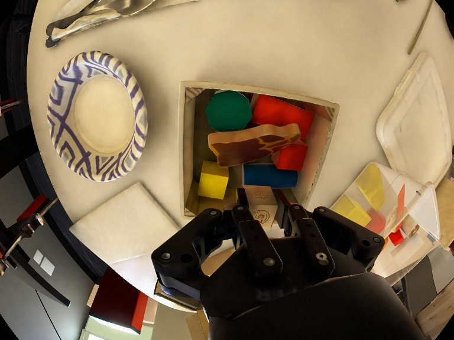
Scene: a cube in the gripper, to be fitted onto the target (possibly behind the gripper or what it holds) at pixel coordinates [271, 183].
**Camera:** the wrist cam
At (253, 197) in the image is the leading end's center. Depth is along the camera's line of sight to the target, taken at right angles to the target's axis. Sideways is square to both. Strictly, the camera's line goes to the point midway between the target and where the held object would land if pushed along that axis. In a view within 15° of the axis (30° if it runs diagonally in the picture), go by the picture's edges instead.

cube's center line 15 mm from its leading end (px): (256, 206)
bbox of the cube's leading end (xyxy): [237, 184, 270, 208]
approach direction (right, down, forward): [-0.02, -0.47, 0.88]
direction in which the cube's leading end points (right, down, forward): [-0.04, -0.49, 0.87]
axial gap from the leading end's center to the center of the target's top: 19 mm
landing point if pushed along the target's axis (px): (251, 187)
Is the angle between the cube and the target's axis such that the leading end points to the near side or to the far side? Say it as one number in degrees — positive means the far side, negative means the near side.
-1.5
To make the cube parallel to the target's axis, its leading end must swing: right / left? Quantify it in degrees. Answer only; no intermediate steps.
right, 0.3 degrees
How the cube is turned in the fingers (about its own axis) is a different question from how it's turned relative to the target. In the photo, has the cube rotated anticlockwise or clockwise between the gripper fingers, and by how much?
It has rotated 4.9° clockwise between the fingers.
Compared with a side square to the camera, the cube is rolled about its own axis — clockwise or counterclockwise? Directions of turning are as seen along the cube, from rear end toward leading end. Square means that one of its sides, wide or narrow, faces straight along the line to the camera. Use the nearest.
clockwise
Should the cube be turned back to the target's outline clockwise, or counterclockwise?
counterclockwise
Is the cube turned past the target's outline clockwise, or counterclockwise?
clockwise
